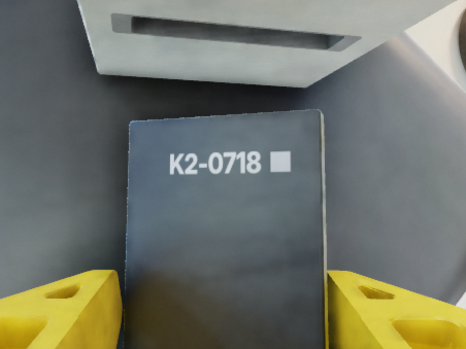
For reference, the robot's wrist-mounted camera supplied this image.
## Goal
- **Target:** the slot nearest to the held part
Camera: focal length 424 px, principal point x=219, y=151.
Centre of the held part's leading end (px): x=221, y=117
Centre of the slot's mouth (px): x=238, y=34
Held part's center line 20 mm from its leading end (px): x=220, y=207
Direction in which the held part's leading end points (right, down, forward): [0.01, -0.99, 0.11]
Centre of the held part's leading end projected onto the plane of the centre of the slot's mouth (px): x=222, y=36
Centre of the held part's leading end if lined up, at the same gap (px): x=237, y=116

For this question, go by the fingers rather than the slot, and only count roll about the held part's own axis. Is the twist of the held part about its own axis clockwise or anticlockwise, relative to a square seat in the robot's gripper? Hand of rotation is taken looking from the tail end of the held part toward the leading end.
Anticlockwise

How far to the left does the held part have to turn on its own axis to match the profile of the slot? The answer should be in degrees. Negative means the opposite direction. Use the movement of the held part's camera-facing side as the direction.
-32

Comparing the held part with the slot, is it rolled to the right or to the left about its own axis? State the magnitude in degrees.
Left, 32 degrees
